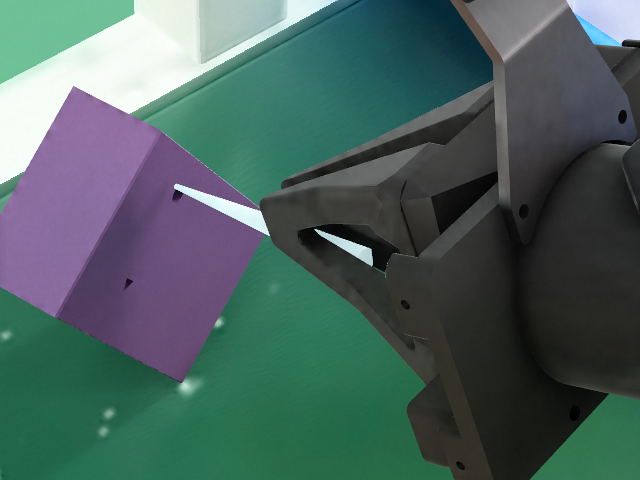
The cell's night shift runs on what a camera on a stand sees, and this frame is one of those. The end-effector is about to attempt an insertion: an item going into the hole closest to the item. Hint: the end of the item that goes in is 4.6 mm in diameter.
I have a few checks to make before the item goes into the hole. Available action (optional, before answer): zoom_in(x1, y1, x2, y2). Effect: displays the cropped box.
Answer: zoom_in(120, 120, 270, 270)
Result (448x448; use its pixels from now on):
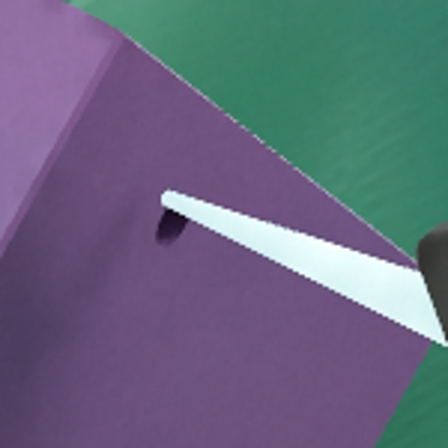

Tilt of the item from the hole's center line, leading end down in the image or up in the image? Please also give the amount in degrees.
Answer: down, 4°

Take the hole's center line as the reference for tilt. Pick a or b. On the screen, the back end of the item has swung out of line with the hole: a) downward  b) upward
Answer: b

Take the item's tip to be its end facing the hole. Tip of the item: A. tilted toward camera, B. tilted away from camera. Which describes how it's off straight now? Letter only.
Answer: B

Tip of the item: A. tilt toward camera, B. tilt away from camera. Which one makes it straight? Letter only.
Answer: A

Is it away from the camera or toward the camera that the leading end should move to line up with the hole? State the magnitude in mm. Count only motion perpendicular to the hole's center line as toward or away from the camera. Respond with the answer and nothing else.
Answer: away, 9 mm

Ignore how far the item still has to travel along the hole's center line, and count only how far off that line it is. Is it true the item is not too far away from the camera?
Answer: Yes
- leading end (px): [166, 197]
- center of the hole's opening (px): [173, 221]
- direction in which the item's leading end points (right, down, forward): [-0.78, -0.32, 0.54]
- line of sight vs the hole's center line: 63°
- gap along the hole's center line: 3 mm
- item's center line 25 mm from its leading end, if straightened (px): [386, 311]
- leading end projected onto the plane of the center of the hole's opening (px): [140, 184]
